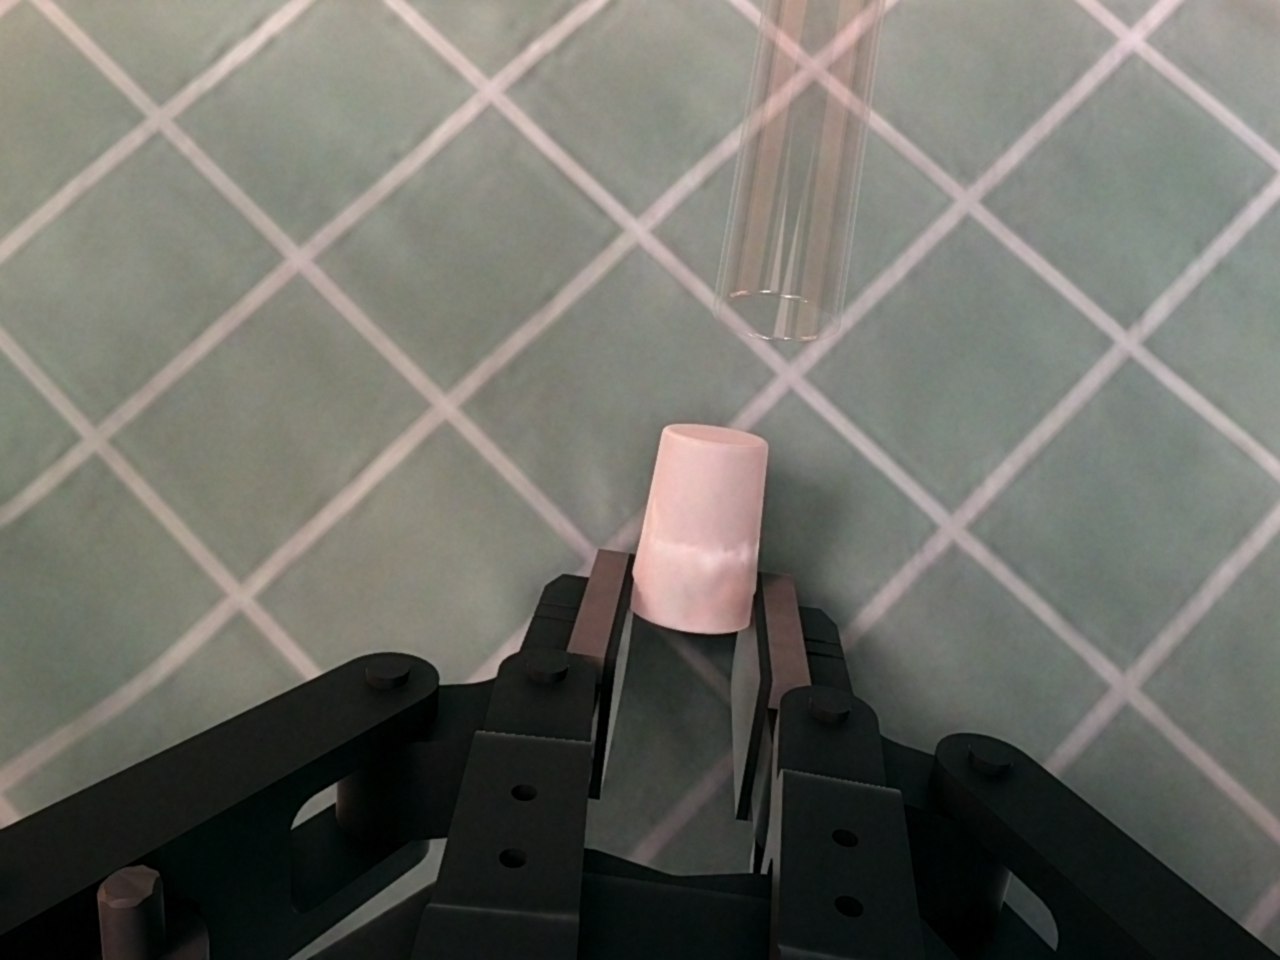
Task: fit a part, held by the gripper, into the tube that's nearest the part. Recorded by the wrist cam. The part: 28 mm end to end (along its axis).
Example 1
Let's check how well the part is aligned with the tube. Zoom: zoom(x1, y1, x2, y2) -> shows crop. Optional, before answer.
zoom(550, 170, 1030, 650)
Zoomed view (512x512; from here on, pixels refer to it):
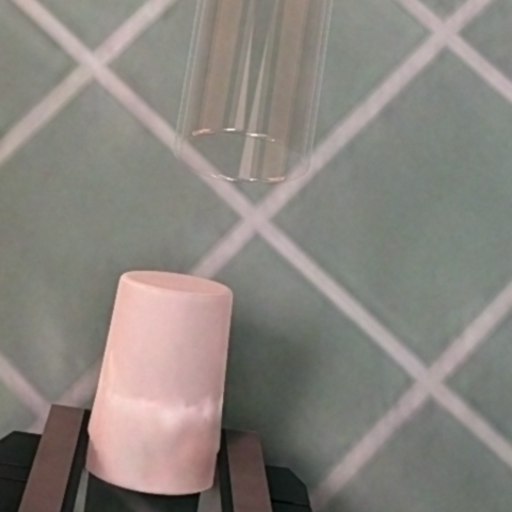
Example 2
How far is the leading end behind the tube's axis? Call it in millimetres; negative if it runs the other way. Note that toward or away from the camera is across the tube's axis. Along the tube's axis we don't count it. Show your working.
Leading end at (177, 281), tube at (240, 160)
Gap along the axis ≈ 19.9 mm
Pushed straight in, it lands at (198, 148)
Its miss has a component of 6.3 px toward the viewer
Scale that way ≈ 2.53 px/mm
Offset = 6.3 / 2.53 = 2.5 mm
Final answer: -2.5
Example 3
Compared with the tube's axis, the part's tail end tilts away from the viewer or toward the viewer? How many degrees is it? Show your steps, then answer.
If it were straight, the part would be seen about 76° from end-on
It's seen about 99° from end-on
Its tail end leans 99 - 76 = 23° away from the viewer, so its leading end points toward the viewer
Final answer: 23° away
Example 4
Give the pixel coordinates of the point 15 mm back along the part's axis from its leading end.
(161, 384)
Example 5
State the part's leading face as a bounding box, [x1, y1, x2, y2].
[120, 269, 233, 294]
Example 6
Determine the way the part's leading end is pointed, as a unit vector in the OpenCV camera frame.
[0.13, -0.97, -0.21]
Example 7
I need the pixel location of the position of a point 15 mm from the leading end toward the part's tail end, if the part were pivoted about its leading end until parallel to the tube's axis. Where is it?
(160, 386)
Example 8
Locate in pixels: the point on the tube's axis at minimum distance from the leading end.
(220, 292)
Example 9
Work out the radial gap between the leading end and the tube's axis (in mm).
6.7
